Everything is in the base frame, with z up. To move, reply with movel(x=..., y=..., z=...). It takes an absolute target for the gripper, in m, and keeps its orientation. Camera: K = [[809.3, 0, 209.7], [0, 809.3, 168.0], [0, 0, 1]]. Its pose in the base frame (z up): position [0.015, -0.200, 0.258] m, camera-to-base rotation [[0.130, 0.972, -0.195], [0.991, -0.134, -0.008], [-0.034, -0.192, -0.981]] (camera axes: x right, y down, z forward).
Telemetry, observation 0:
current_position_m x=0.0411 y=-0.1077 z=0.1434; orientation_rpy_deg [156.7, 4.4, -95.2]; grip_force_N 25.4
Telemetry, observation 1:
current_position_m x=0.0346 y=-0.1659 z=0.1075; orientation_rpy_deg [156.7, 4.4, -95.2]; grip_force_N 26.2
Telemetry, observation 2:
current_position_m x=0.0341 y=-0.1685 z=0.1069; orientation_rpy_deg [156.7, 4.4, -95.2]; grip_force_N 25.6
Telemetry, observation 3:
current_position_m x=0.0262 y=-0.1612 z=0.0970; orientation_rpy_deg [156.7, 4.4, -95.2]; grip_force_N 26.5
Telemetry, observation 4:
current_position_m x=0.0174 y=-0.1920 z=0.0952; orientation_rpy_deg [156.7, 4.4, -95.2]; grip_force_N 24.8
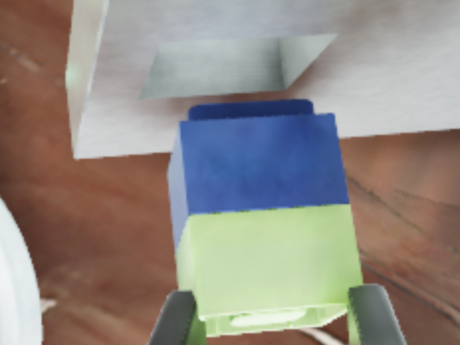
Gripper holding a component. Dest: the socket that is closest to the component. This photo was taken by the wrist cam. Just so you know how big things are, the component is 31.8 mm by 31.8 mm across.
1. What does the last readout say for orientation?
[156.7, 4.4, -95.2]
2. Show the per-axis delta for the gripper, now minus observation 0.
x=-0.0237 y=-0.0843 z=-0.0482
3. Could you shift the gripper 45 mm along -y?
movel(x=0.0174, y=-0.2370, z=0.0952)
